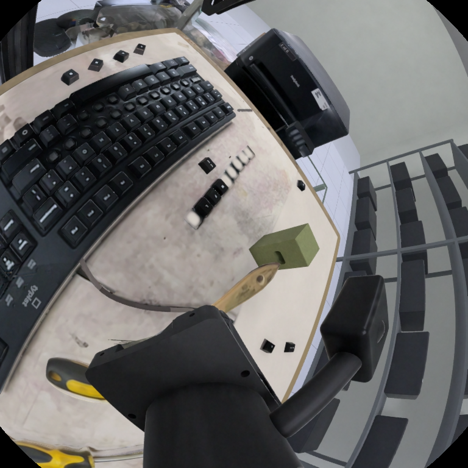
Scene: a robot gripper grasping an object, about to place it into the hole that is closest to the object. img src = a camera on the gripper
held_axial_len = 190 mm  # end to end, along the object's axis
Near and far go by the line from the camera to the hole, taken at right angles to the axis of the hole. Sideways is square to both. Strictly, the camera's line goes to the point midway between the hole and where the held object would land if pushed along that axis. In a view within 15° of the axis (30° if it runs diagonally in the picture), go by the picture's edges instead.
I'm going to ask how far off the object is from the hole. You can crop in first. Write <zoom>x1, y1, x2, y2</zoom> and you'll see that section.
<zoom>220, 200, 320, 300</zoom>
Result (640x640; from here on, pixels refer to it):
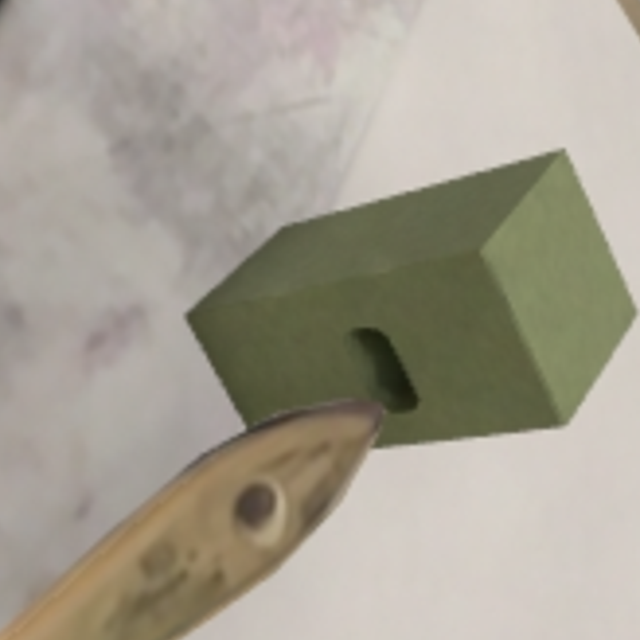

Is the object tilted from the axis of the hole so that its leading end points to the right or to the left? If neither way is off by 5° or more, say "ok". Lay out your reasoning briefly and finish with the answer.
Leading end at (375, 406)
50 mm back along its center line: (170, 571)
If it were straight, that would be at (210, 593)
The difference has a component of 44.4 px to the left
At about 6.56 px/mm, that's 44.4 / 6.56 = 6.8 mm
Its rear end leans asin(6.8 / 50) = 8° that way, so its leading end points to the right
Answer: Right

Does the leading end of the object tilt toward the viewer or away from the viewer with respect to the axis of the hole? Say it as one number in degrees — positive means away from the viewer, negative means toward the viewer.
-5

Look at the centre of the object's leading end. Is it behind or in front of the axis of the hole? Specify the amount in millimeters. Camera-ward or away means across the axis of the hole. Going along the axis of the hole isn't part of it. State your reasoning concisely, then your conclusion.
Leading end at (375, 406), hole at (381, 371)
Gap along the axis ≈ 12.1 mm
Pushed straight in, it lands at (408, 367)
Its miss has a component of 20.6 px toward the viewer
Scale that way ≈ 3.83 px/mm
Offset = 20.6 / 3.83 = 5.4 mm
Answer: 5.4 mm in front
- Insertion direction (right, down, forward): [0.62, -0.48, 0.62]
